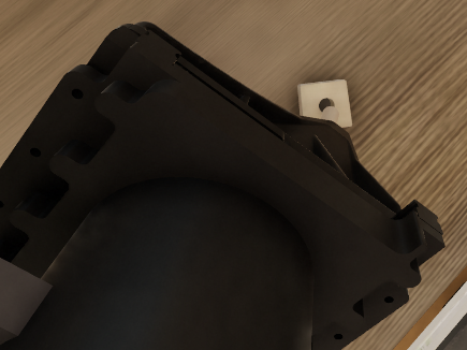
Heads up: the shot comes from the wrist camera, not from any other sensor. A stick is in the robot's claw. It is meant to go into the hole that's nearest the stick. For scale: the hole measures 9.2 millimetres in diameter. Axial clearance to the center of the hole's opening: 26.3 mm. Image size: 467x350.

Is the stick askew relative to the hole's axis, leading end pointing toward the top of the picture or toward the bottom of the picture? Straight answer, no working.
Up

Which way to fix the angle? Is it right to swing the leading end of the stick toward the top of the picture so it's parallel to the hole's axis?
No

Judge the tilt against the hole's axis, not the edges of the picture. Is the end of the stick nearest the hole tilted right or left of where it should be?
right

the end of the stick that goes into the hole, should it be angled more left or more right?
left

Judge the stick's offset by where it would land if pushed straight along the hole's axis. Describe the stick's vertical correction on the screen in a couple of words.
Move it up

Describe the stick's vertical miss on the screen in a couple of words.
Too far down
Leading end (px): (331,113)
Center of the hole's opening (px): (326,105)
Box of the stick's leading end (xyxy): [322, 105, 339, 121]
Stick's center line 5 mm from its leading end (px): (329,117)
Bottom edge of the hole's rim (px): (326,113)
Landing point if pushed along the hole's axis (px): (323,109)
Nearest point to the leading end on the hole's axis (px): (335,109)
